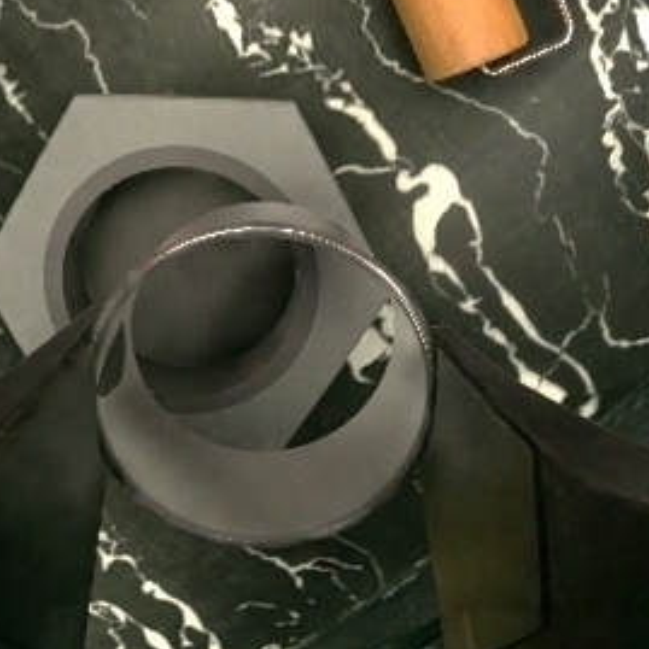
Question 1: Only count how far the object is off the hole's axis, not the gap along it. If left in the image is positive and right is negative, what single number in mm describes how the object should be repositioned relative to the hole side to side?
+21.1 mm

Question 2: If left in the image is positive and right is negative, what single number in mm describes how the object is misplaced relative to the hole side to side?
-21.1 mm
